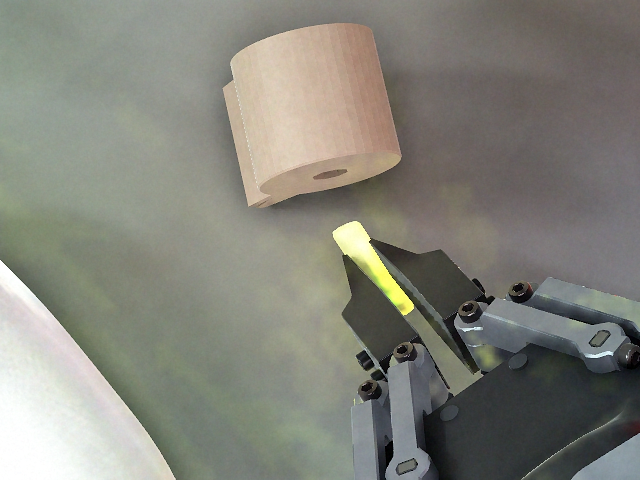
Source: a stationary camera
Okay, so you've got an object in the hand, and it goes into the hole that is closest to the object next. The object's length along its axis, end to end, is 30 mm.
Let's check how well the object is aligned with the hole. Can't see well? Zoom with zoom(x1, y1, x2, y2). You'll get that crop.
zoom(240, 100, 490, 350)
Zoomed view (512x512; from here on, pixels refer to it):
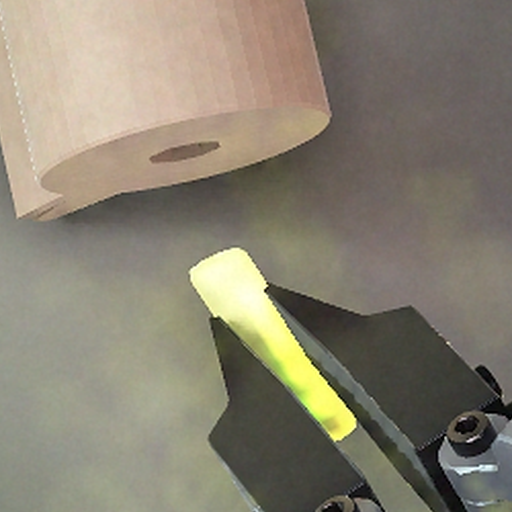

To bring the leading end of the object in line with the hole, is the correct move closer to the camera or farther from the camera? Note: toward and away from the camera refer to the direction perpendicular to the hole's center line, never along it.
Farther

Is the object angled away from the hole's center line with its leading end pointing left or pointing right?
Left

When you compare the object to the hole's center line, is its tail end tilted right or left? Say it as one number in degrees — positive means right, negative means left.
21

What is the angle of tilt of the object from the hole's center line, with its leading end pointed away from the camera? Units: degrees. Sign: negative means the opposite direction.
-14

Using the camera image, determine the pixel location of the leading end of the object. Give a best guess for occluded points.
(210, 257)

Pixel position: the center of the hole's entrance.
(184, 152)

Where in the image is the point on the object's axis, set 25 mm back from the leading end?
(311, 411)

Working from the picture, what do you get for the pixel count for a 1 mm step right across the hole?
7.3

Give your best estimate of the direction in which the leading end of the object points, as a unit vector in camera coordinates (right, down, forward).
[-0.55, -0.83, -0.07]

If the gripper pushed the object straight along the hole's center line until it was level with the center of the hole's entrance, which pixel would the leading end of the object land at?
(184, 142)

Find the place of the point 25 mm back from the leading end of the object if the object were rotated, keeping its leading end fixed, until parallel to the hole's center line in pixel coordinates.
(250, 436)
